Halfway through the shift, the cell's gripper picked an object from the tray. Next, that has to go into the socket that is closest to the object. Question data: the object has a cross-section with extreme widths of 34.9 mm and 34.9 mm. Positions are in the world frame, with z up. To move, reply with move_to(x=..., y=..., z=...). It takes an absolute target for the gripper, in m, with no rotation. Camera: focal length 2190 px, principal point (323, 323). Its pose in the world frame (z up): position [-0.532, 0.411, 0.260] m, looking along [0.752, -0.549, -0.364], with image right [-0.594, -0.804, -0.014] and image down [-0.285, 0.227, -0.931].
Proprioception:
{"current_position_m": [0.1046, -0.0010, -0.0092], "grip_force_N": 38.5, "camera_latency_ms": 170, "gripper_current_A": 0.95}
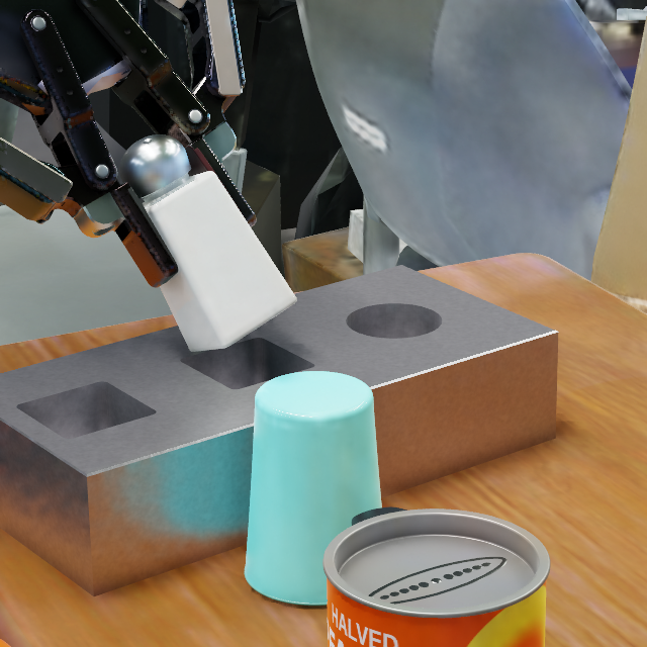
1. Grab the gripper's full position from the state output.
[0.1046, -0.0010, -0.0092]
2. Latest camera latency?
170 ms
